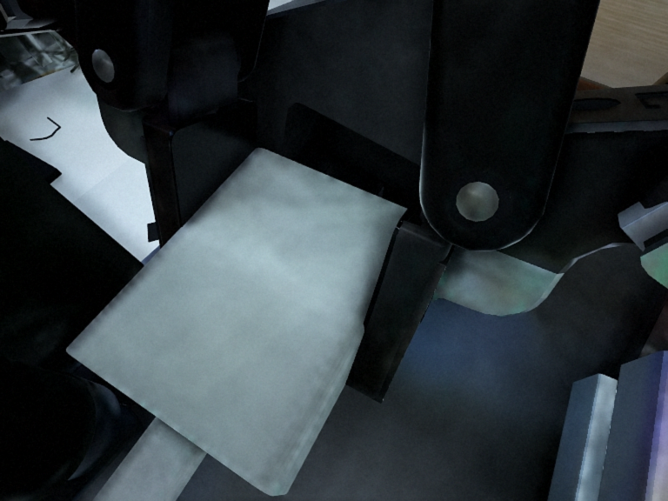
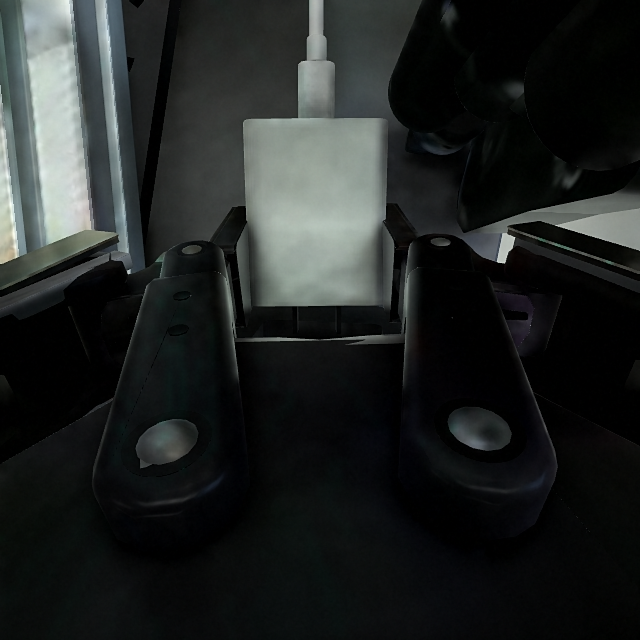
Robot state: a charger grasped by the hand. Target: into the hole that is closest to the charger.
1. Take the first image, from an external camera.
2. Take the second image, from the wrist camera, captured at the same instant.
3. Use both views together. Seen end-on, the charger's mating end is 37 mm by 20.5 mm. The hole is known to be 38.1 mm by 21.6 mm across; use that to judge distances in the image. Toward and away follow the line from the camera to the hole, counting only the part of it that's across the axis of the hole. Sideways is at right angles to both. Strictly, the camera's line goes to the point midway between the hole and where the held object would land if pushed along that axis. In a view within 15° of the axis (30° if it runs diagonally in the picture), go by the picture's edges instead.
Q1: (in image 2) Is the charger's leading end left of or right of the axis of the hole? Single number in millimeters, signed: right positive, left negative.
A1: -0.3
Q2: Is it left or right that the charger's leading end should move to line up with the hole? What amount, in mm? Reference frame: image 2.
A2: Right, 0.3 mm
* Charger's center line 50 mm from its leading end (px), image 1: [206, 389]
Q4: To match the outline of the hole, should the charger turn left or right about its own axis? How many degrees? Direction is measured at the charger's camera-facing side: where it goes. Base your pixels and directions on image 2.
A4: Left, 7.8°
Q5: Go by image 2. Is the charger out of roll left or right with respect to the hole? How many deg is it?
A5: Right, 7.8°
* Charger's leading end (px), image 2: [317, 332]
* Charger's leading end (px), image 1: [354, 181]
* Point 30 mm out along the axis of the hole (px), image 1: [276, 267]
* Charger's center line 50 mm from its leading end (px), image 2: [315, 153]
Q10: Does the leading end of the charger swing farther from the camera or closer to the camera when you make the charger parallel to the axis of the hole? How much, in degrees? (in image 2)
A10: Farther, 11.9°
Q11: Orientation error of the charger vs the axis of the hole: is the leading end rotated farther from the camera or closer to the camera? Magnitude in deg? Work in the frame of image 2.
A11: Closer, 11.9°
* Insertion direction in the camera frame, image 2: [0.01, 0.93, 0.36]
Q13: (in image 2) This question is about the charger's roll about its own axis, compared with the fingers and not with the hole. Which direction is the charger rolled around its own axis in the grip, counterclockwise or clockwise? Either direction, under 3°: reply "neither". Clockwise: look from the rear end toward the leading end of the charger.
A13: neither
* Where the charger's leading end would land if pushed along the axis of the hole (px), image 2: [317, 335]
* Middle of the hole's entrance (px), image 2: [318, 334]
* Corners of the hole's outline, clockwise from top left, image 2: [265, 319], [382, 324], [383, 354], [244, 347]
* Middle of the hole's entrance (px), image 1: [354, 179]
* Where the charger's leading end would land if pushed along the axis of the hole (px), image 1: [356, 179]
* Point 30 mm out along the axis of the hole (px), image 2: [317, 232]
